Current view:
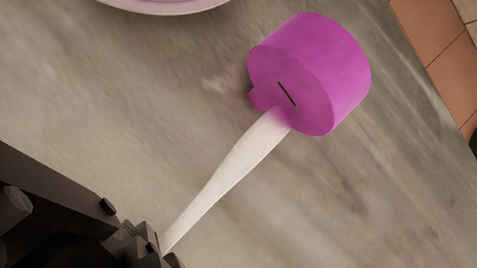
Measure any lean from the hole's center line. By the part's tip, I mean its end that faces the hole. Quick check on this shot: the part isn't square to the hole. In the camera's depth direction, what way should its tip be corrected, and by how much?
Toward the camera, 13°
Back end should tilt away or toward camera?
away
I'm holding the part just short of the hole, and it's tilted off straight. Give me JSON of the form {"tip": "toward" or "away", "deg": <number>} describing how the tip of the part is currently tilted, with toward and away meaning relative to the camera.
{"tip": "away", "deg": 13}
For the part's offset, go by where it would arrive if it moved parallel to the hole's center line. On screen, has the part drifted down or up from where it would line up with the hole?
Down
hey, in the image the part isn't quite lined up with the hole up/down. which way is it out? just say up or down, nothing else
down
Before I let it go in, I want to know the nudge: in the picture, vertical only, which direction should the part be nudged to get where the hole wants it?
Up
